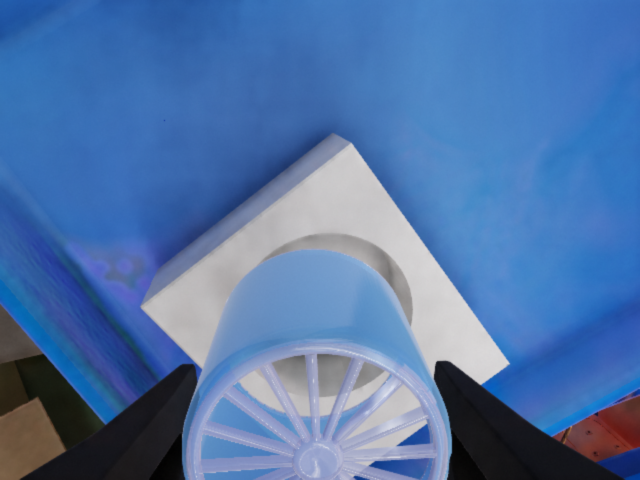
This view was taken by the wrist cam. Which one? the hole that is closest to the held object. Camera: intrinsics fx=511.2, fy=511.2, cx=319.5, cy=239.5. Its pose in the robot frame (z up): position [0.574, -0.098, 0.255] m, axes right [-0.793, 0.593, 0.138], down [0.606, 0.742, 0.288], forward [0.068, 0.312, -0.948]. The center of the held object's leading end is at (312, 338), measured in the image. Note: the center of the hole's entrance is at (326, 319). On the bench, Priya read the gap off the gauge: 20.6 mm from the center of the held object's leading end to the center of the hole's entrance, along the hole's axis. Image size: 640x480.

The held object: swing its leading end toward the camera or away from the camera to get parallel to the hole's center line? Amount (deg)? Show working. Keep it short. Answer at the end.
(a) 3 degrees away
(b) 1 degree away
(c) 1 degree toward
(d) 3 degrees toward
If it were straight, the held object would be seen about 29° from end-on
It's seen about 26° from end-on
Its tail end leans 29 - 26 = 3° toward the camera, so its leading end points away from the camera
Final answer: d

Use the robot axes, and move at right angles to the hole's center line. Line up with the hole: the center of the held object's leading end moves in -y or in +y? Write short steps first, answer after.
Move right ≈ 5.8 mm, along [-0.93, 0.37, 0.00]
Move away from the camera ≈ 5.7 mm, along [0.37, 0.93, 0.00]
y: 5.8 × 0.37 + 5.7 × 0.93 = 7.4 mm
Final answer: +y

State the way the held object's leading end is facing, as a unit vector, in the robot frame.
[-0.07, 0.09, -0.99]

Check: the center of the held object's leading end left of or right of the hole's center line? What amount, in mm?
Left, 5.8 mm

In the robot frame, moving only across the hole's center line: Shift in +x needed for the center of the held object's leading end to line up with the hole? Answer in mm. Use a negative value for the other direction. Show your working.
Move right ≈ 5.8 mm, along [-0.93, 0.37, 0.00]
Move away from the camera ≈ 5.7 mm, along [0.37, 0.93, 0.00]
x: 5.8 × -0.93 + 5.7 × 0.37 = -3.3 mm
Final answer: -3.3

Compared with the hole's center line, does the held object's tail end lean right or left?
Left

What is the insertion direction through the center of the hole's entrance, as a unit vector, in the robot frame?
[0.00, 0.00, -1.00]

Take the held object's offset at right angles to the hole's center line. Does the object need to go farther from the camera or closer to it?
Farther from the camera, by 5.7 mm.

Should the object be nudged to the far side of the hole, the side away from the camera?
Yes

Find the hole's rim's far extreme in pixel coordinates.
(348, 392)

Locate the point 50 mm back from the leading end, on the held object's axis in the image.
(317, 447)

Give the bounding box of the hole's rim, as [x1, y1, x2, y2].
[235, 232, 412, 397]

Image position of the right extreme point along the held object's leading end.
(403, 313)

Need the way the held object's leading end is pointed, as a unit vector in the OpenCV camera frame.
[-0.03, -0.26, 0.97]

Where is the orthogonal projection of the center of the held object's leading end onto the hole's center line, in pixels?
(336, 348)

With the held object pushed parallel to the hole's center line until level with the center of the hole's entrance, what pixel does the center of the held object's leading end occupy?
(305, 309)

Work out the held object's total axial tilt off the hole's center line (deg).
6 degrees
